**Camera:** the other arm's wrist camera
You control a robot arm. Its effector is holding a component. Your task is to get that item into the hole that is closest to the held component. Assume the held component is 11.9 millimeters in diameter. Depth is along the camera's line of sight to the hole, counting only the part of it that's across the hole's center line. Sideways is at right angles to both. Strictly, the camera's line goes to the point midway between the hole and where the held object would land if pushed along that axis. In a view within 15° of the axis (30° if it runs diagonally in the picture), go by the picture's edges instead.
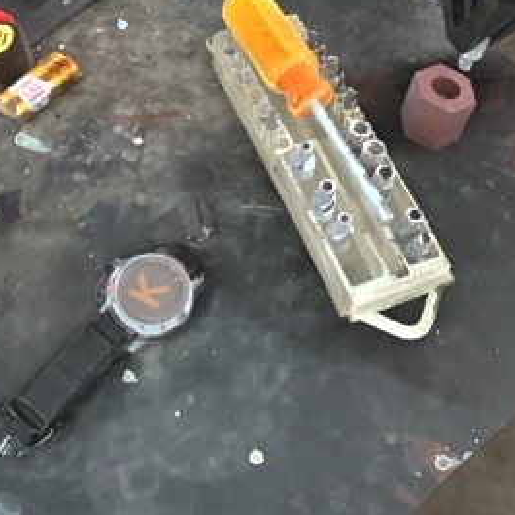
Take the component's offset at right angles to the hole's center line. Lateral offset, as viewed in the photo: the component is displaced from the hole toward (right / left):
Right

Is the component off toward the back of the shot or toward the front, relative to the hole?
Toward the front
